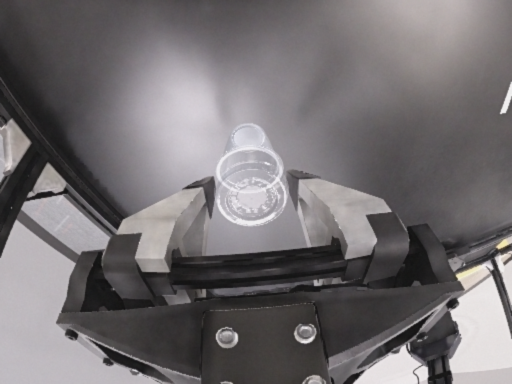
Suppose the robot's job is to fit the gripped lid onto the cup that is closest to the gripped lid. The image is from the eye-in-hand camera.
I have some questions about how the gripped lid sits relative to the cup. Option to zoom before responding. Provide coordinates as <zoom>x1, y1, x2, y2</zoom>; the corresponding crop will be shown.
<zoom>170, 120, 300, 250</zoom>
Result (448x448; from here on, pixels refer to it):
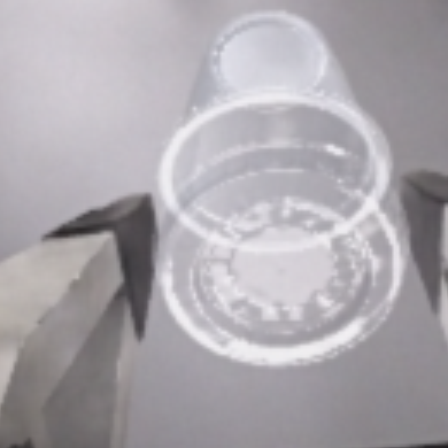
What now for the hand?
Swing the gripped lid's back end 15° away from the camera, pivoting on its leading end. Shift the gripped lid 7.1 mm toward the camera. Then guide it straight on.
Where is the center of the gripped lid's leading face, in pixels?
(281, 252)
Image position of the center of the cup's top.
(274, 180)
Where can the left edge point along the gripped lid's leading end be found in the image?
(152, 261)
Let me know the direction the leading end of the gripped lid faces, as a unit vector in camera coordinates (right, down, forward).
[-0.06, -0.58, 0.81]
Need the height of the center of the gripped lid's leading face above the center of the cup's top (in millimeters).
11.5 mm
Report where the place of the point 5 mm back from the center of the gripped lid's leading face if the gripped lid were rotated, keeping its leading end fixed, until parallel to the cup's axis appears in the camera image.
(282, 274)
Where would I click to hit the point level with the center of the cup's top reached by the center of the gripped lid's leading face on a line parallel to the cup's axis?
(278, 205)
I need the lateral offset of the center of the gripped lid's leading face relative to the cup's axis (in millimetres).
7.2 mm
